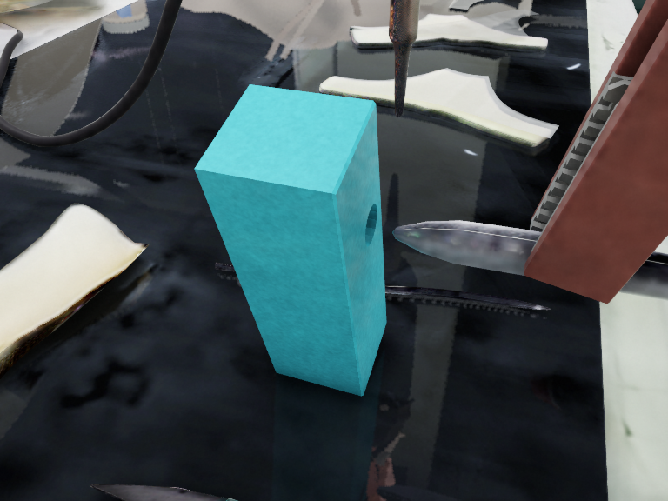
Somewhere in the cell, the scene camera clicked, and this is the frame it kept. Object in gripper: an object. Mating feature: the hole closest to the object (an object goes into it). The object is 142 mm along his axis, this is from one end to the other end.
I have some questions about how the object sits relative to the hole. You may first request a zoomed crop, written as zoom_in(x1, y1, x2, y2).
zoom_in(340, 110, 590, 360)
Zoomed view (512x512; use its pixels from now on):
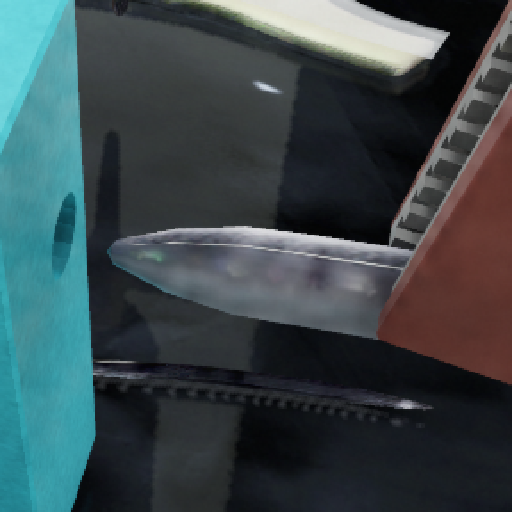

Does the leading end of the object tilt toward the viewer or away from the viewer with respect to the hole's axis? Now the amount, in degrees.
0 degrees

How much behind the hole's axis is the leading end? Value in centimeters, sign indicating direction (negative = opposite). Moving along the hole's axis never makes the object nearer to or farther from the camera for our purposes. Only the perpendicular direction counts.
0.37

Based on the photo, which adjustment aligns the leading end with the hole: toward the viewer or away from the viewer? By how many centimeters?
0.37 cm toward

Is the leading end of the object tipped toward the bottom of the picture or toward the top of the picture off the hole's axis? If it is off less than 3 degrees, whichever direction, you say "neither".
neither

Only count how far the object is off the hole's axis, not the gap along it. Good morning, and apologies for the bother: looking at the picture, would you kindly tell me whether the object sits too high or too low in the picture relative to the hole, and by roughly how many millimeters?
Too low, by 0.7 mm

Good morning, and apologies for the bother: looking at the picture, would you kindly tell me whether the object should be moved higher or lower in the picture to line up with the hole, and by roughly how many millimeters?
Higher, by 0.7 mm
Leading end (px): (107, 250)
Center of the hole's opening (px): (64, 236)
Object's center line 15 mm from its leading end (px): (228, 271)
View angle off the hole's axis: 78 degrees
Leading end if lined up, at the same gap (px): (103, 243)
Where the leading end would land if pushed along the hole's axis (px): (69, 243)
